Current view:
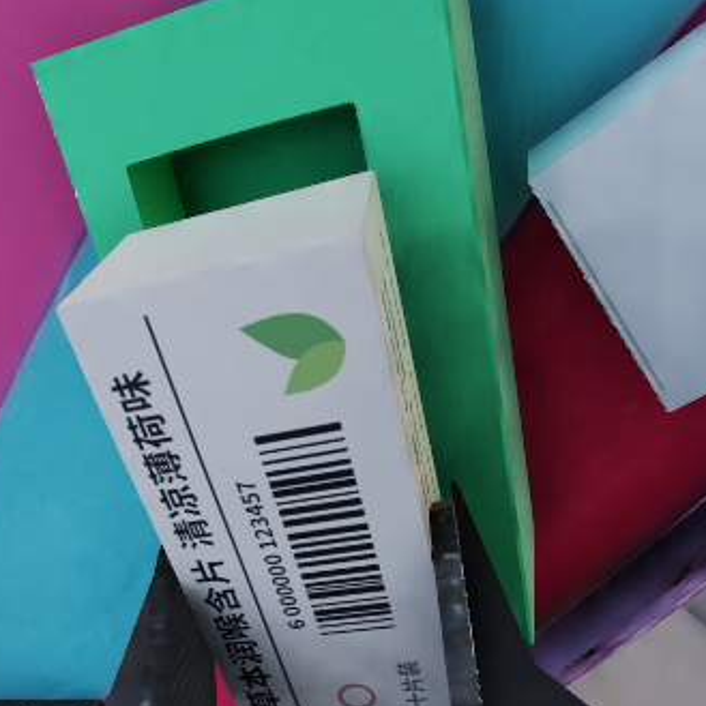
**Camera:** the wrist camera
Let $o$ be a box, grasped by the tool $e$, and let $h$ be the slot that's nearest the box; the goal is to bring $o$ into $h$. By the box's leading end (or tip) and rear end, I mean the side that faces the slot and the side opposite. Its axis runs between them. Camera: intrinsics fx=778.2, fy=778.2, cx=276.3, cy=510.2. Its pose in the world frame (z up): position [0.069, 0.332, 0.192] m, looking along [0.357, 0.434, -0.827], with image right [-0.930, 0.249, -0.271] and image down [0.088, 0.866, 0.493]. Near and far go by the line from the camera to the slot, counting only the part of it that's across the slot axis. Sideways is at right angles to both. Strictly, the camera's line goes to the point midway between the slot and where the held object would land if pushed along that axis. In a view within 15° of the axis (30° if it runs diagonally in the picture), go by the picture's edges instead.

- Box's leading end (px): (316, 446)
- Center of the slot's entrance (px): (297, 390)
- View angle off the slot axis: 26.0°
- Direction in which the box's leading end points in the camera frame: [0.15, -0.59, 0.80]
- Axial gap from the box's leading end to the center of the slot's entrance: 6.5 mm
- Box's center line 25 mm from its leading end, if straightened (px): (271, 531)
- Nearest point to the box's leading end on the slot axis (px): (286, 406)
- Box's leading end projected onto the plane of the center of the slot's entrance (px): (326, 429)

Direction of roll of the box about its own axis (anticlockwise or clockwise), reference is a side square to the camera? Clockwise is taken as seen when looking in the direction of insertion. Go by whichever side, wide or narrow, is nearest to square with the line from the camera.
Anticlockwise

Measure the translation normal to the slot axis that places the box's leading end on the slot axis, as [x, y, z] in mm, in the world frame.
[3.1, -7.0, 0.0]

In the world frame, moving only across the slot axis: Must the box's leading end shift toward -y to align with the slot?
Yes

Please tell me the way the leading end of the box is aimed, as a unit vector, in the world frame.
[0.10, -0.12, -0.99]

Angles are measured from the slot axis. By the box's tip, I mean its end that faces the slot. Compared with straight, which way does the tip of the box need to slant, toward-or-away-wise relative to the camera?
Away from the camera

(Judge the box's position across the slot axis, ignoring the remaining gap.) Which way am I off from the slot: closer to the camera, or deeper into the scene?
Deeper into the scene.

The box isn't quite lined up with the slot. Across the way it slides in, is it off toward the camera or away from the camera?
away

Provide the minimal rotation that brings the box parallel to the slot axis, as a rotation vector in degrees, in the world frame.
[7, 6, 0]

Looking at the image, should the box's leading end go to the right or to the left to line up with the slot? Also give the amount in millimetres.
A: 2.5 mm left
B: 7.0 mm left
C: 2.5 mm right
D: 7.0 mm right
B

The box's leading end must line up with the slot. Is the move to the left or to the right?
Left
